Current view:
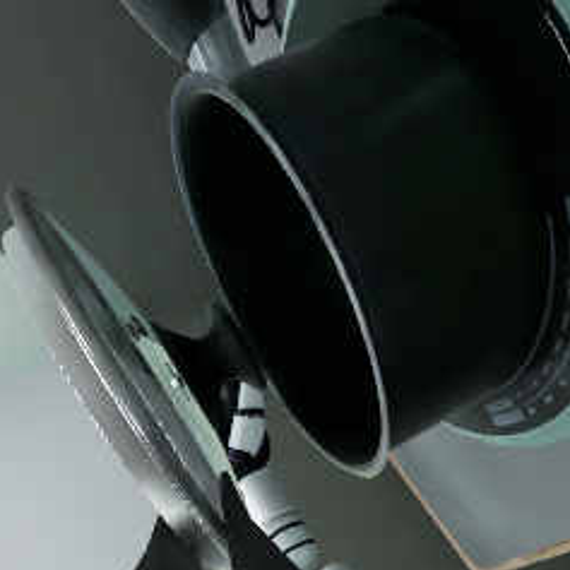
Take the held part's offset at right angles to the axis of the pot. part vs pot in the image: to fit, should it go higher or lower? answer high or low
high

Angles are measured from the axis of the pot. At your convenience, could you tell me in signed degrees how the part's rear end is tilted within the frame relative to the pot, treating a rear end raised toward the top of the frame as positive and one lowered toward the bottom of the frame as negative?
-3°

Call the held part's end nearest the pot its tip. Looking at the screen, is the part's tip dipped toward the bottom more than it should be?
No

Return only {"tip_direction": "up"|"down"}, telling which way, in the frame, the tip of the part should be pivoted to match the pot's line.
{"tip_direction": "down"}
